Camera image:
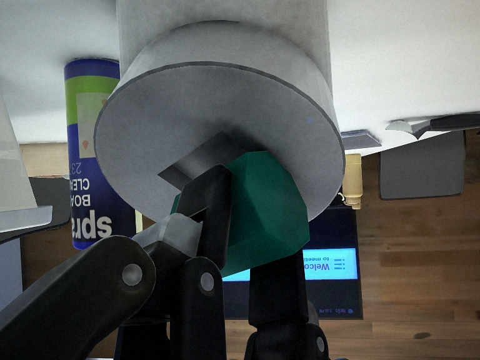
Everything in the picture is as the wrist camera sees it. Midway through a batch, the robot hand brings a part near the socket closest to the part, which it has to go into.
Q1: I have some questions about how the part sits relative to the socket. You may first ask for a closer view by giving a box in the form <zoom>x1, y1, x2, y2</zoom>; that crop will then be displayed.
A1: <zoom>120, 80, 400, 360</zoom>
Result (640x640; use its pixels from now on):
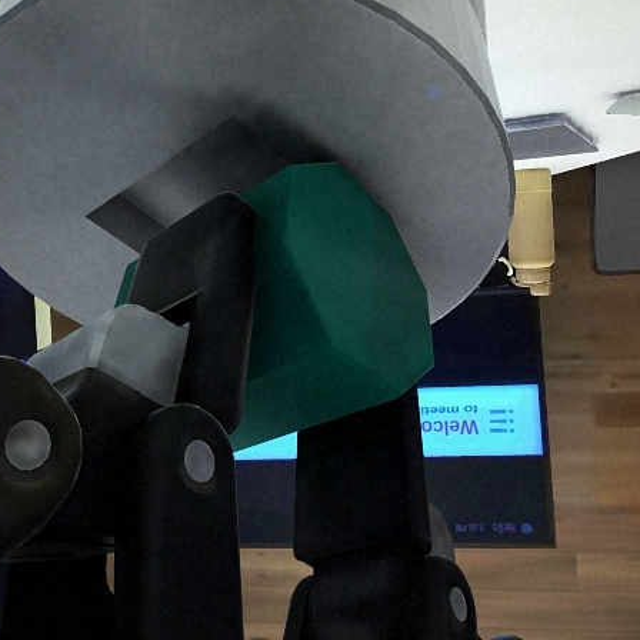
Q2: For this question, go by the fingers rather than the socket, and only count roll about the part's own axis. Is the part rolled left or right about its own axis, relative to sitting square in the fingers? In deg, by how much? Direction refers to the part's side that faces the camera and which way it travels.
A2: left, 1°
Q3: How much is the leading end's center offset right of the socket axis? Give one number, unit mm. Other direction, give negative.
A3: 10.8
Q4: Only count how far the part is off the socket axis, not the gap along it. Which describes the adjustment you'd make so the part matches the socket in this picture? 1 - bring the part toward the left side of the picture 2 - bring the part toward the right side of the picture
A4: 1
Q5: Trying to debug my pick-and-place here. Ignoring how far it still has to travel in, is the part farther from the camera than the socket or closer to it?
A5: Closer
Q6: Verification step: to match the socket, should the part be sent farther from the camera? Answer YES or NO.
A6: YES
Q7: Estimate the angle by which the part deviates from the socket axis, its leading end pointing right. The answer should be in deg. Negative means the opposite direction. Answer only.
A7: 1
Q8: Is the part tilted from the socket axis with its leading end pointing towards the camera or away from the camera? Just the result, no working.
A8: away
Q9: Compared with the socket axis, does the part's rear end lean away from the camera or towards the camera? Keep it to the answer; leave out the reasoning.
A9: towards
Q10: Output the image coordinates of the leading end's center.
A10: (280, 234)
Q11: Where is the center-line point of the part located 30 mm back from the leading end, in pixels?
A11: (265, 367)
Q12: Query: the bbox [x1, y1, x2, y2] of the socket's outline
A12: [84, 114, 369, 308]
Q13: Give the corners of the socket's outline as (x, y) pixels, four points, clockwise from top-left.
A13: (84, 216), (233, 114), (369, 237), (220, 308)
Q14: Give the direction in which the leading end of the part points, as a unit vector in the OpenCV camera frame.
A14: [0.09, -0.72, 0.69]
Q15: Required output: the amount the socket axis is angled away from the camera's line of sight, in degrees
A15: 49°
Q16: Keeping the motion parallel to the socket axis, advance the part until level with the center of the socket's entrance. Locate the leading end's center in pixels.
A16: (281, 224)
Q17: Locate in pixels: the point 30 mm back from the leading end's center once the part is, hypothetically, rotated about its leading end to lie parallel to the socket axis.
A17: (267, 371)
